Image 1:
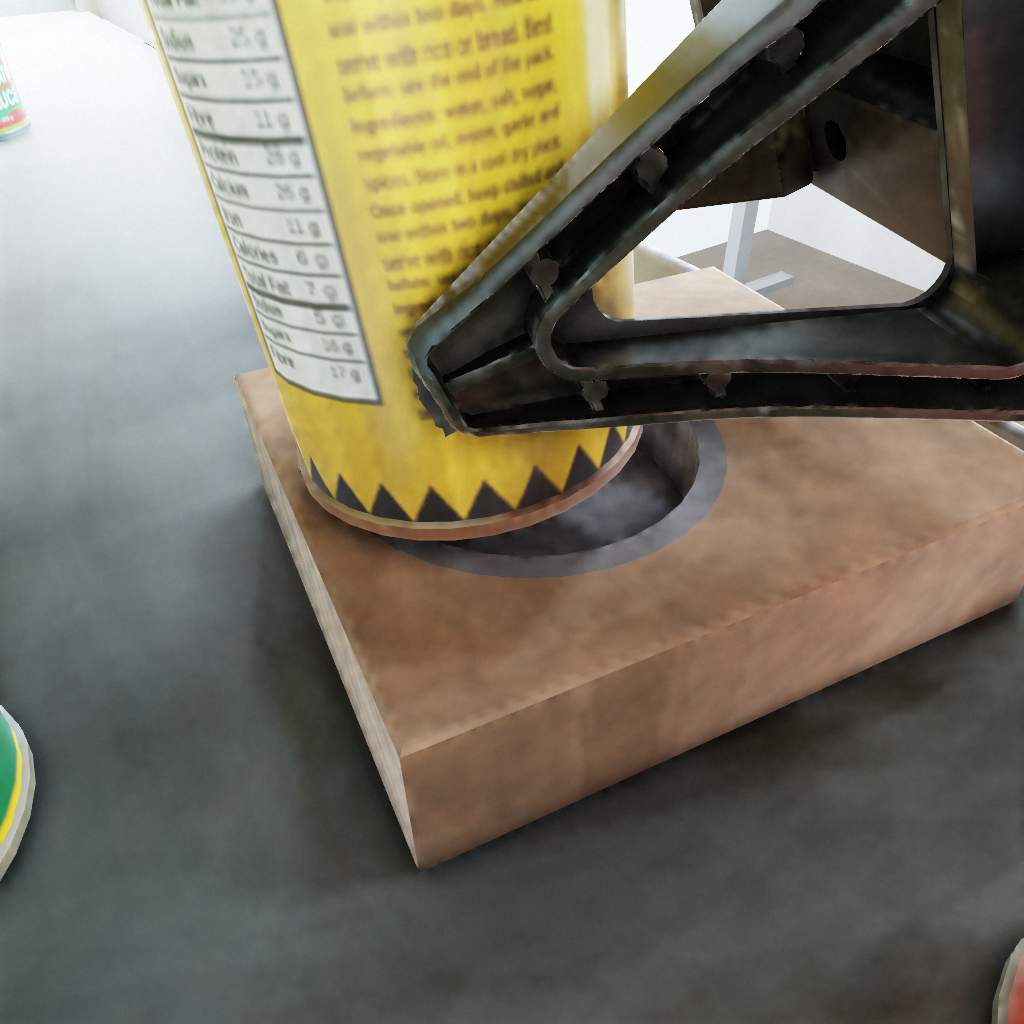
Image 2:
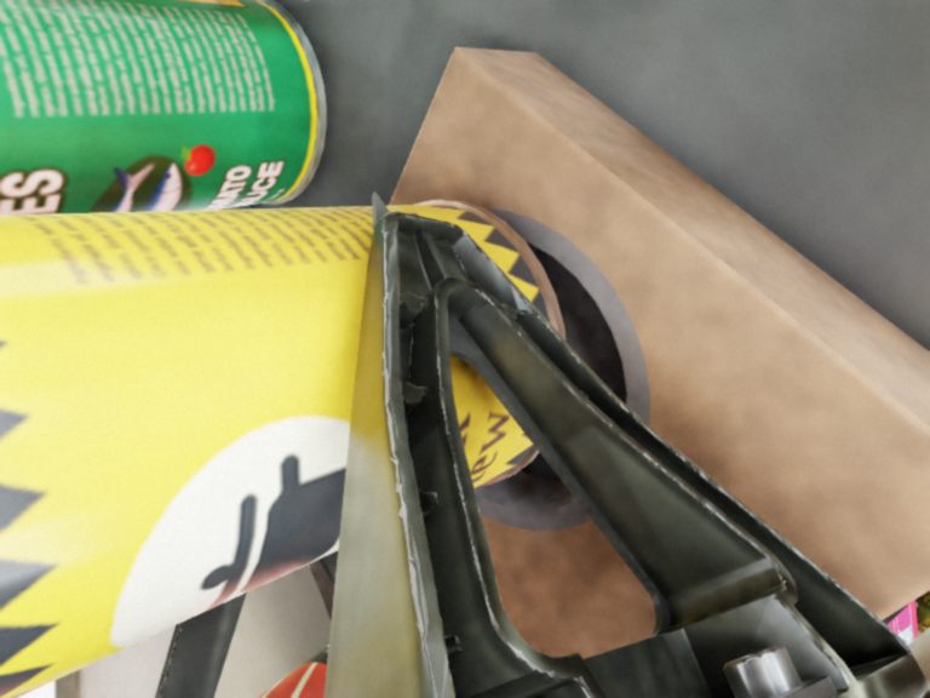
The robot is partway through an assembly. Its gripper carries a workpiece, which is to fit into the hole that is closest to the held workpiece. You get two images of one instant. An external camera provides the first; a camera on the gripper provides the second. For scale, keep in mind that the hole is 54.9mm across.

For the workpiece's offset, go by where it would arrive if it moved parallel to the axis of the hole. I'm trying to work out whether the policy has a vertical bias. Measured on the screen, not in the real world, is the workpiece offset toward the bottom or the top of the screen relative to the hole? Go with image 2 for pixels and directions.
Top
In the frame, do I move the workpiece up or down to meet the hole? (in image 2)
down
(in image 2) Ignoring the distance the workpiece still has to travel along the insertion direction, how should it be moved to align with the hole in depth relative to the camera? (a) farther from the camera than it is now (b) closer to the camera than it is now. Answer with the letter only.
b
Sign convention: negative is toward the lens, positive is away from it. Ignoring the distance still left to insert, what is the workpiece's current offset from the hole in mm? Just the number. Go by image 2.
3
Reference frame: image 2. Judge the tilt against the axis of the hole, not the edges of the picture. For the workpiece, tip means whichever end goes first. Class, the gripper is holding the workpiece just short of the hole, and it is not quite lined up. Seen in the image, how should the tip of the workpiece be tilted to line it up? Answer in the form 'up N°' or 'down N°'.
up 6°
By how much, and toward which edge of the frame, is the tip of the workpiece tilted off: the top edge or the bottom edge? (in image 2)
6° toward the bottom edge
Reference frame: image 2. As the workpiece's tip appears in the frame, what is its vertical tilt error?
Tip tilted down
